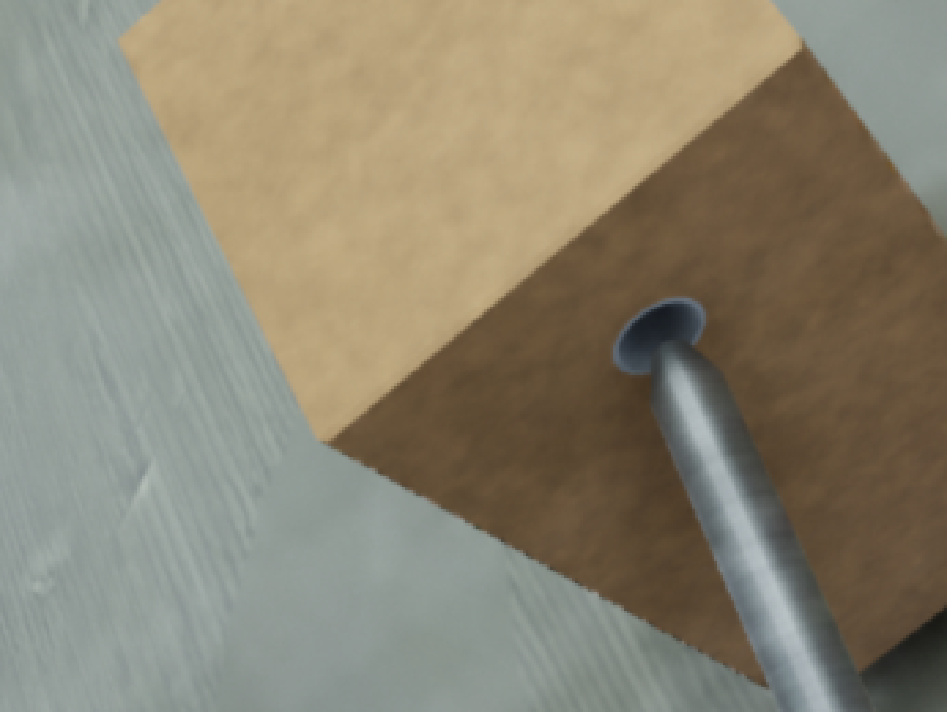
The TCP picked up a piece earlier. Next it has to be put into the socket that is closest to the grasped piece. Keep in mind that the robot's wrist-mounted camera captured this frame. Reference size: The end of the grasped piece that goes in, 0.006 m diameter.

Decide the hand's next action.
Tilt the piece's back end 9 degrees right and 5 degrees closer to the camera, pivoting on its leading end. Then push it straight in.
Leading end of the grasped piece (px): (669, 348)
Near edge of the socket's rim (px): (644, 313)
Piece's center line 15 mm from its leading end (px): (742, 515)
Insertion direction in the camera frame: [-0.47, -0.71, 0.52]
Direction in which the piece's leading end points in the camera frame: [-0.36, -0.82, 0.44]
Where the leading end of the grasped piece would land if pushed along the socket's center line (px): (662, 337)
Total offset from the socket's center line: 0 mm
